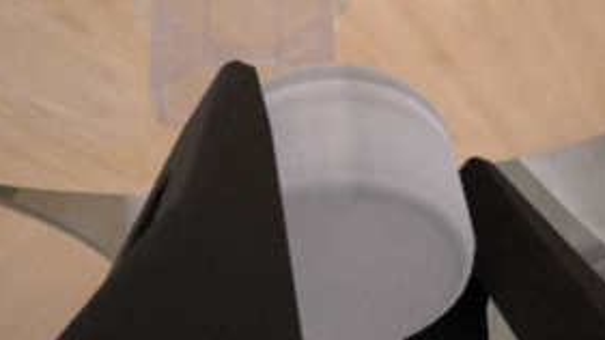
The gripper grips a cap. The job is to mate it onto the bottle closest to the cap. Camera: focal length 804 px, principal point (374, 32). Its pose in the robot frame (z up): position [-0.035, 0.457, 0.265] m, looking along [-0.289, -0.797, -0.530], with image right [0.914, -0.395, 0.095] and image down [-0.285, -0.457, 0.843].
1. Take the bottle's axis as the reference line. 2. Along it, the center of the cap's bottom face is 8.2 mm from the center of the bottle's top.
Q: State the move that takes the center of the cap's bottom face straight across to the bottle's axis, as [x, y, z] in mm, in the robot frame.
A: [-10.4, 4.1, 0.0]
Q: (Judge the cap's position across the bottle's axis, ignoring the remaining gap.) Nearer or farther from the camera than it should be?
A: nearer
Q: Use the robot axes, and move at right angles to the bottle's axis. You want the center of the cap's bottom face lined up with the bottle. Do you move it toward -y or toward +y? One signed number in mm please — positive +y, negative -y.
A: 4.1
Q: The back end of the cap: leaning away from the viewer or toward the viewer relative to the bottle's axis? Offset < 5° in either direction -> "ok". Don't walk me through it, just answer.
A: Toward
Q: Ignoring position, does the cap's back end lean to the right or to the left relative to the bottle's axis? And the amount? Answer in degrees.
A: 2° left
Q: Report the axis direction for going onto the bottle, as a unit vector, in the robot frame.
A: [0.00, 0.00, -1.00]
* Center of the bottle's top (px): (246, 102)
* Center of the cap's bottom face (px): (329, 148)
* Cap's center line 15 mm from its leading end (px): (334, 234)
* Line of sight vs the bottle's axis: 62°
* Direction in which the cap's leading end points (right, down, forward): [-0.08, -0.58, 0.81]
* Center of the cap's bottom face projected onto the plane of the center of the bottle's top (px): (325, 94)
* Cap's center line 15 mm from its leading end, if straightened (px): (337, 258)
